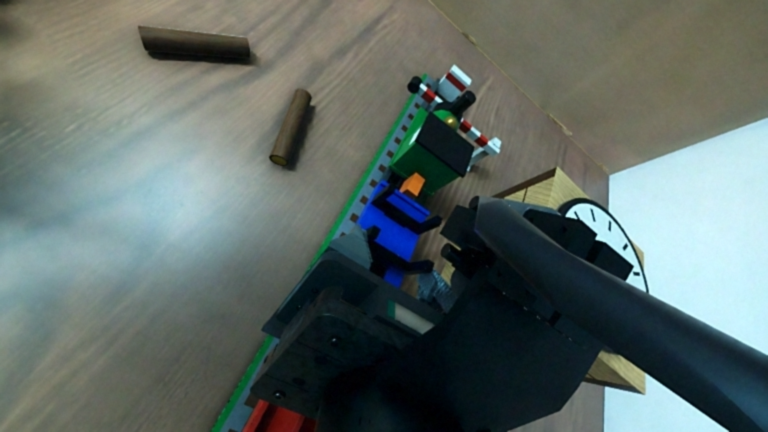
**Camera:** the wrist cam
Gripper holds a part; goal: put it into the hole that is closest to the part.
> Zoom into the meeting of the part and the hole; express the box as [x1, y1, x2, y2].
[330, 200, 430, 300]
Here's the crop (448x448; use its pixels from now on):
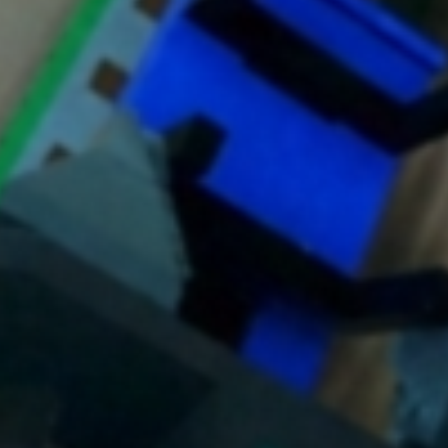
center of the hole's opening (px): [197, 299]
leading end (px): [213, 252]
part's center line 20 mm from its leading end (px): [263, 239]
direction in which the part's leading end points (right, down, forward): [-0.44, 0.24, 0.87]
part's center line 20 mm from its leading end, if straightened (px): [262, 233]
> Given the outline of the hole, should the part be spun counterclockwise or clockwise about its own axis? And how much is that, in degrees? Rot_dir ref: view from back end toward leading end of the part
1° clockwise
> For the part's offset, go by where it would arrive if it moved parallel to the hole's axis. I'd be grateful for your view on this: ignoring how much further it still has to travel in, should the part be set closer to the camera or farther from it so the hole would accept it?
closer
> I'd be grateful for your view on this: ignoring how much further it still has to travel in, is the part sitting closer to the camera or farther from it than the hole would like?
farther
